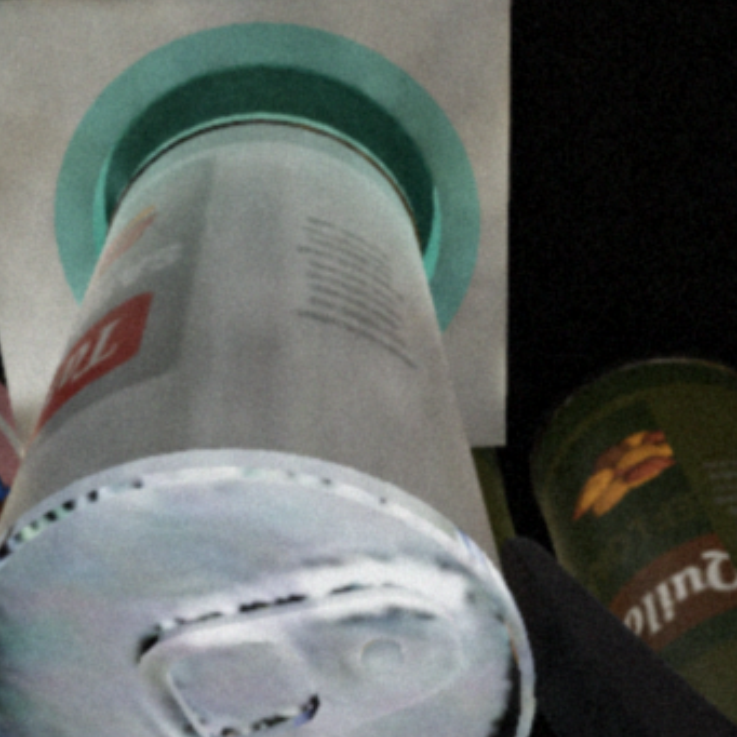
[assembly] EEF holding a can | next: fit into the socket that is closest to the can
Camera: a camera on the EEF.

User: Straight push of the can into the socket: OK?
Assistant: No. Move the can 4 mm nearer to the camera. Then push it straight in.
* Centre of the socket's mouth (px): x=265, y=233
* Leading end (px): x=262, y=262
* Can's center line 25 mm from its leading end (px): x=258, y=340
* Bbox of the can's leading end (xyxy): [106, 113, 420, 394]
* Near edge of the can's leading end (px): x=280, y=114
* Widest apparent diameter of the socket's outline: 348 px
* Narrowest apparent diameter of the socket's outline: 318 px
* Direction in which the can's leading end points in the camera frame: [0.03, -0.40, 0.92]
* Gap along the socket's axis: 2 mm
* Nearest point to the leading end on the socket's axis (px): x=264, y=239
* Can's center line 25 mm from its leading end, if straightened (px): x=254, y=335
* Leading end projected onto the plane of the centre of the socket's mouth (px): x=263, y=256
